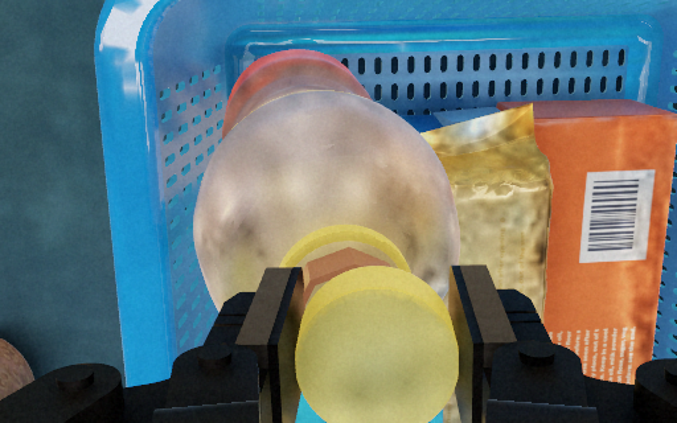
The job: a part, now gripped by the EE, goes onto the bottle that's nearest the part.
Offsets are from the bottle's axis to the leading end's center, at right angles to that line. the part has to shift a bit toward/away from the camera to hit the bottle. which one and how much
toward, 1.7 mm
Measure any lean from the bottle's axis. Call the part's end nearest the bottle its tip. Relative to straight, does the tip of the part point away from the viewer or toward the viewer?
away
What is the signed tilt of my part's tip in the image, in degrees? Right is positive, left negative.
6.7°
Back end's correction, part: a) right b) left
a
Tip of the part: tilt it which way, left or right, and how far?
6.7° to the left
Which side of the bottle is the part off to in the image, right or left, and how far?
Right, 3.8 mm
